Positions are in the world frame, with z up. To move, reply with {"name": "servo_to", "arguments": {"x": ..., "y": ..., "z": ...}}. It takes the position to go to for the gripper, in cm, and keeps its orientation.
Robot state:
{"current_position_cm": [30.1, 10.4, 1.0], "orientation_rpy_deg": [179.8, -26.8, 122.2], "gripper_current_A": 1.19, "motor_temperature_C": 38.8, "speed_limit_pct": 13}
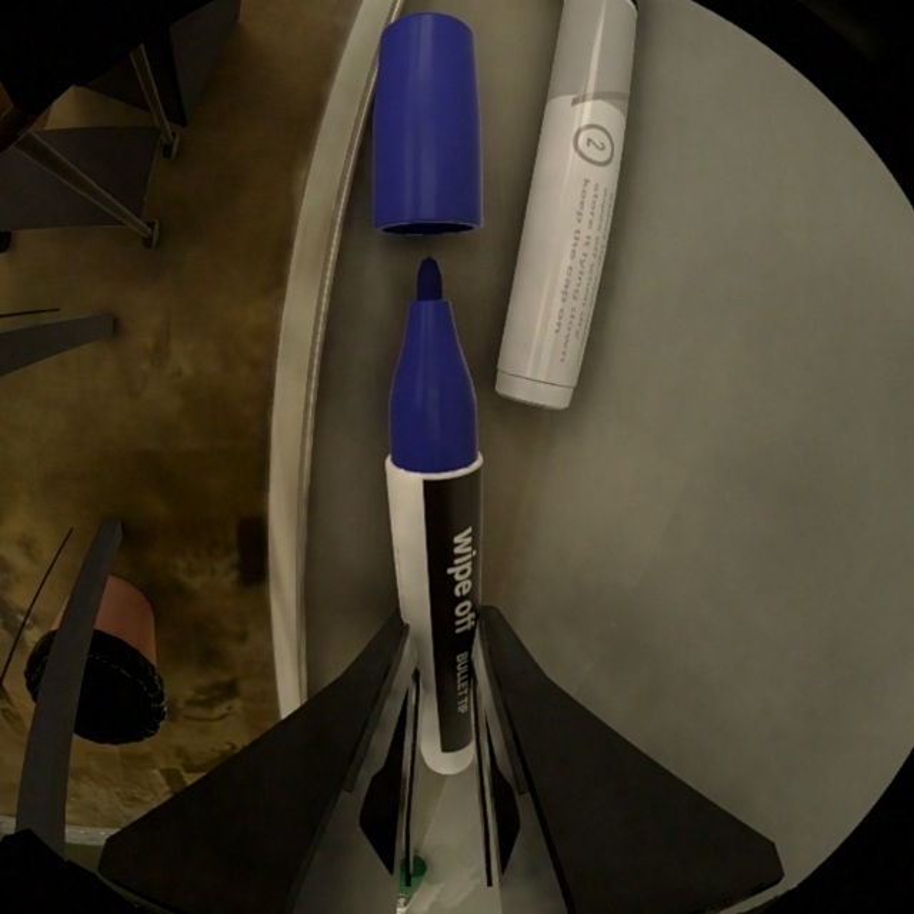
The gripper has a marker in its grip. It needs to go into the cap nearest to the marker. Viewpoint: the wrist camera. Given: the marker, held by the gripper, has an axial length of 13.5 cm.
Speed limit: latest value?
13%
